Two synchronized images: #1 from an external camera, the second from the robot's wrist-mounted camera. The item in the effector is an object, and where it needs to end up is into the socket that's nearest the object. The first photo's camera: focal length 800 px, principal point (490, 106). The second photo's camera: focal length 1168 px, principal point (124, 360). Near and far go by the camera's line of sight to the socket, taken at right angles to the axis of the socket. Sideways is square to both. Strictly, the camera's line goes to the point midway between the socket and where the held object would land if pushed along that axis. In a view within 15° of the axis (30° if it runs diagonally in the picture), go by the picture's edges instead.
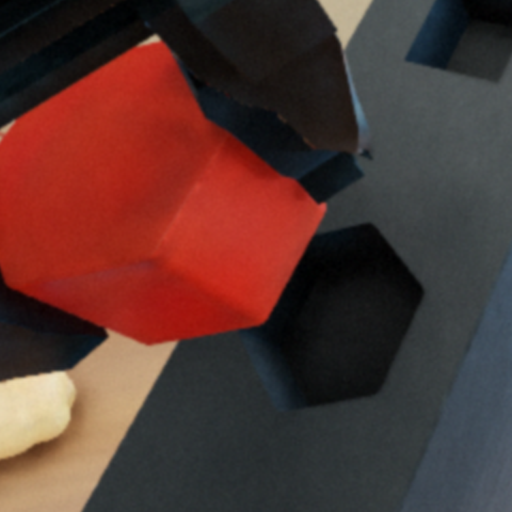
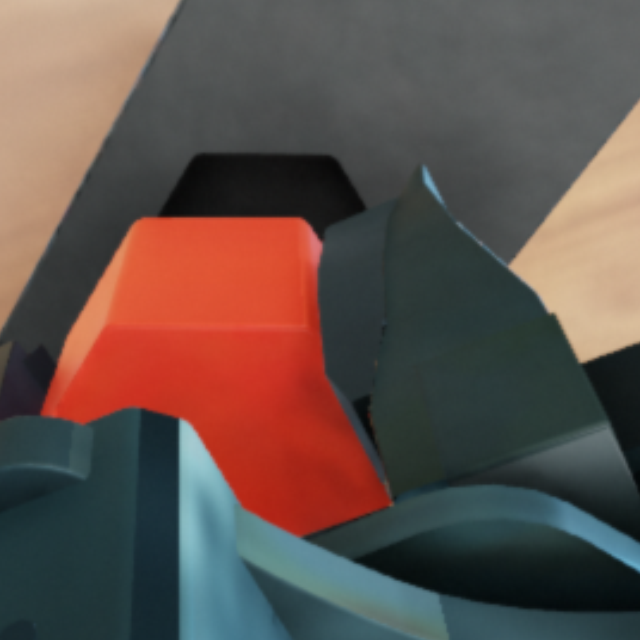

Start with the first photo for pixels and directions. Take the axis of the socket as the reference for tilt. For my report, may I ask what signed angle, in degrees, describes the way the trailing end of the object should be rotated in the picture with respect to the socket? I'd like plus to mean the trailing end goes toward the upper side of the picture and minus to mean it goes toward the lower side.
-1.7°
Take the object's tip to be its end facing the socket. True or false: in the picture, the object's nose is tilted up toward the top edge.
False
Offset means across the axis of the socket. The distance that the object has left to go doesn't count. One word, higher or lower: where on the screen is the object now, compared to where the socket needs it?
higher
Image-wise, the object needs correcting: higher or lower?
Lower
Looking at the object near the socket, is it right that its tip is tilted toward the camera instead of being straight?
No
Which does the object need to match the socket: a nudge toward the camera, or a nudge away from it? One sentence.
It needs a nudge toward the camera.
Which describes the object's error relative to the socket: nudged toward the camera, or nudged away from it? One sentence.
It's nudged away from the camera.
